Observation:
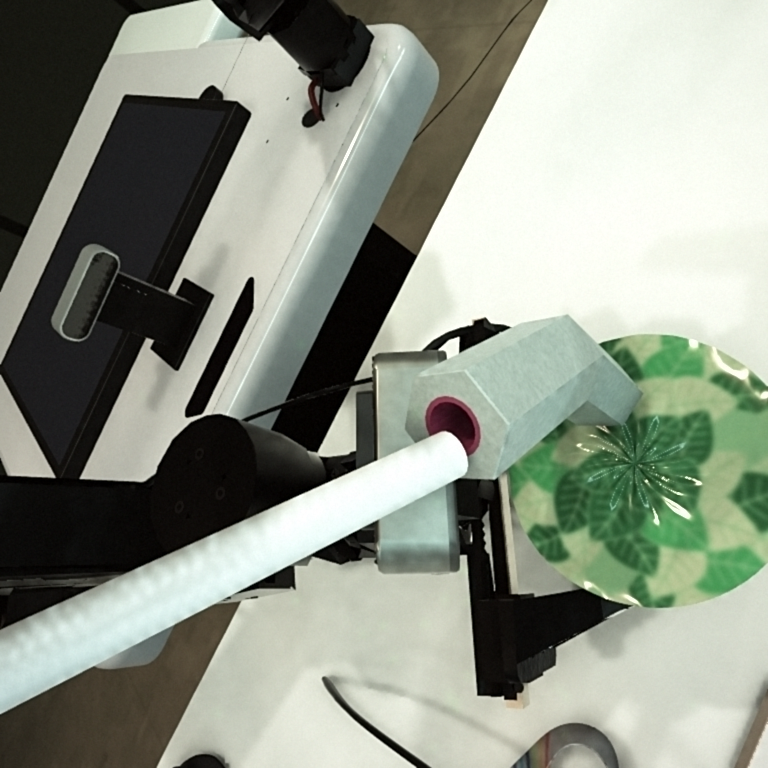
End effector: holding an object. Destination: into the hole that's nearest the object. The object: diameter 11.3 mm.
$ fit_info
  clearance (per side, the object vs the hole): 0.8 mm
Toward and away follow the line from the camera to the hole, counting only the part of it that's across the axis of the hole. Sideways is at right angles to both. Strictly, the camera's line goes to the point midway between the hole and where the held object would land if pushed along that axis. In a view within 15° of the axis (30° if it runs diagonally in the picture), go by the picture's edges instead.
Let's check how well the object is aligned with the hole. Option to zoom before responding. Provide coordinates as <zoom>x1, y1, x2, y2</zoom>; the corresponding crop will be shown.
<zoom>300, 330, 550, 580</zoom>
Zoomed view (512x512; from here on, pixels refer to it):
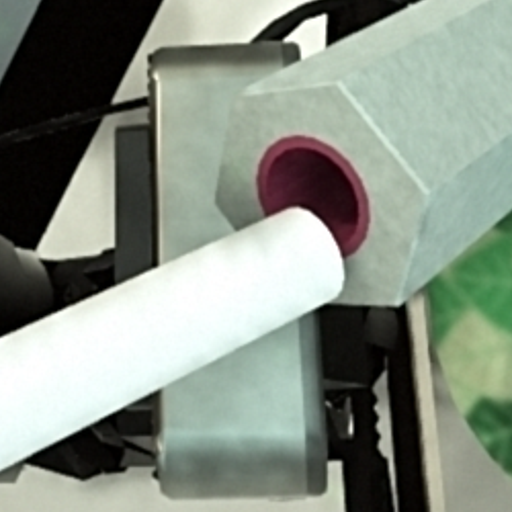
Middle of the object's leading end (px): x=309, y=254
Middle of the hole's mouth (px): x=311, y=199
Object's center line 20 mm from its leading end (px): x=166, y=323
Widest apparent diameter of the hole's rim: 111 px
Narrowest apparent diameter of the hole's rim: 82 px
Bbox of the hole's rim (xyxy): [266, 147, 358, 249]
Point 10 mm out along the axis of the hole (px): x=260, y=232
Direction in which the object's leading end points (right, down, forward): [0.81, -0.30, 0.50]
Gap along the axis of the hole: 4 mm
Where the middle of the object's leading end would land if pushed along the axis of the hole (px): x=327, y=241
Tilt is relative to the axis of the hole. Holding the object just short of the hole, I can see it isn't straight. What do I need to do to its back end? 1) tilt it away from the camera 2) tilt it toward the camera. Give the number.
2
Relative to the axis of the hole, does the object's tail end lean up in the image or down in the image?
Up
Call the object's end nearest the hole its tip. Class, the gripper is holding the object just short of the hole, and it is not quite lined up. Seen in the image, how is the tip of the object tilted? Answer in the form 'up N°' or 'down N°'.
down 8°
